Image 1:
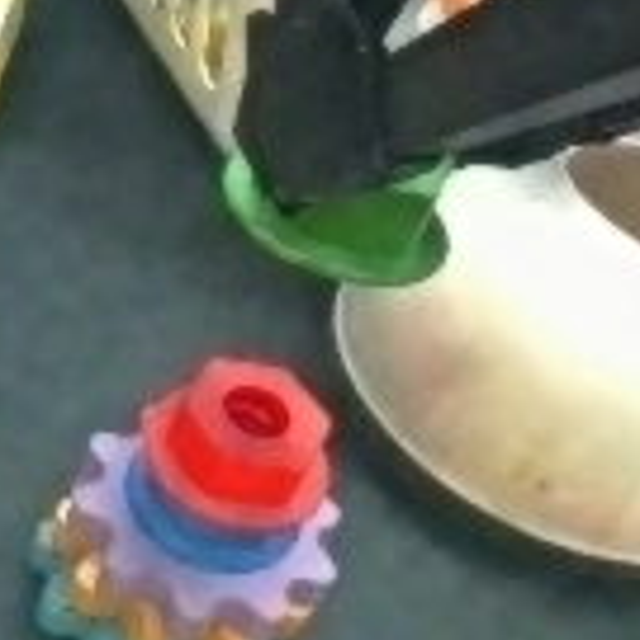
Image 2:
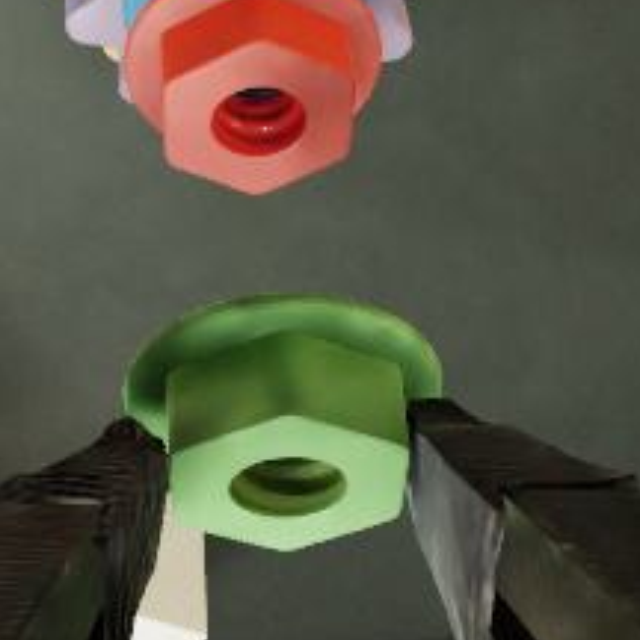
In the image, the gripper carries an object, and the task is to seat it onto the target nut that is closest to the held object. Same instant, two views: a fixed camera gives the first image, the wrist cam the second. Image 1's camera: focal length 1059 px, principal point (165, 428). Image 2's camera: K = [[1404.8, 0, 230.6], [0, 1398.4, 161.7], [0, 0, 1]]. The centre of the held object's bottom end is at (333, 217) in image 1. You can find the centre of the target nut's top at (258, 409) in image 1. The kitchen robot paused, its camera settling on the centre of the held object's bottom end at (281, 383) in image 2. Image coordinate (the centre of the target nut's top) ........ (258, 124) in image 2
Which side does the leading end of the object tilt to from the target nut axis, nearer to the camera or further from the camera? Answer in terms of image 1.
nearer
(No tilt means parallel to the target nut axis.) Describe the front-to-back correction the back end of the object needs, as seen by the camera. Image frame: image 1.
Leaning toward the camera
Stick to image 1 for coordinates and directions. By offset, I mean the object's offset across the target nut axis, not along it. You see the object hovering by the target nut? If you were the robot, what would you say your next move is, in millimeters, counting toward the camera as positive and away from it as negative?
+1.0 mm
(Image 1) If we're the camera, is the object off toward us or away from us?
away from us
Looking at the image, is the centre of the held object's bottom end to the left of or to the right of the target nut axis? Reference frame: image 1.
left
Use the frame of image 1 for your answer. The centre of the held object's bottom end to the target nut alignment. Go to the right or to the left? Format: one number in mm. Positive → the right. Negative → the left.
1.4
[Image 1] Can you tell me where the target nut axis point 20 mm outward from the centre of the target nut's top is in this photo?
(297, 322)
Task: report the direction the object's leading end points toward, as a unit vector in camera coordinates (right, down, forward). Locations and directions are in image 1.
[-0.26, 0.70, 0.66]
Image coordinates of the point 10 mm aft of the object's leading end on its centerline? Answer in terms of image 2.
(286, 463)
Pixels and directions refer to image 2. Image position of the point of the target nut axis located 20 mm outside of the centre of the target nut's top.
(269, 242)
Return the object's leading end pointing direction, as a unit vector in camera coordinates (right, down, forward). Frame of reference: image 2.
[-0.02, -0.73, 0.68]
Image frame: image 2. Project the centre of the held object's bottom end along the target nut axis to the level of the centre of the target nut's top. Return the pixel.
(258, 134)
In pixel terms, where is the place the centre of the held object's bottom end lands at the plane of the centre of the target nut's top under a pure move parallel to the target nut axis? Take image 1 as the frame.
(252, 402)
